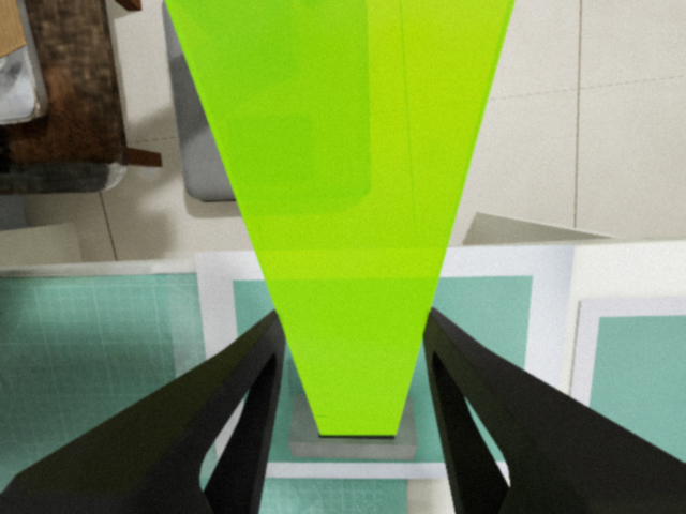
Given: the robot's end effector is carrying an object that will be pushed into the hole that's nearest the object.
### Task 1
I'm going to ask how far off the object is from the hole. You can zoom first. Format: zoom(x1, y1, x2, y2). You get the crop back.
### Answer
zoom(240, 230, 510, 500)
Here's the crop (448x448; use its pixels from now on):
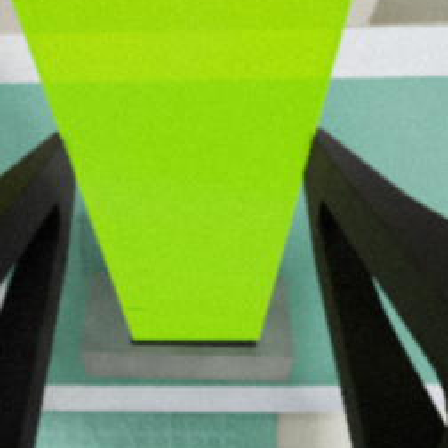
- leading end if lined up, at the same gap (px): [193, 338]
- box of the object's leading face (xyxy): [134, 332, 257, 340]
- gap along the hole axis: 3 mm

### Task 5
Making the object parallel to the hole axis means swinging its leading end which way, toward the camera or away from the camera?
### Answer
toward

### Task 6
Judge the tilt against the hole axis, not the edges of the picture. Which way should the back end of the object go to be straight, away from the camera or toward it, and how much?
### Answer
Away from the camera, 6 degrees.
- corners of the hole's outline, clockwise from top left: [130, 335], [255, 338], [256, 347], [130, 344]
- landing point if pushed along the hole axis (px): [195, 339]
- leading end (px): [195, 336]
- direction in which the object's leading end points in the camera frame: [0.05, 0.66, 0.75]
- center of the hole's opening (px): [193, 341]
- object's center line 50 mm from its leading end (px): [194, 295]
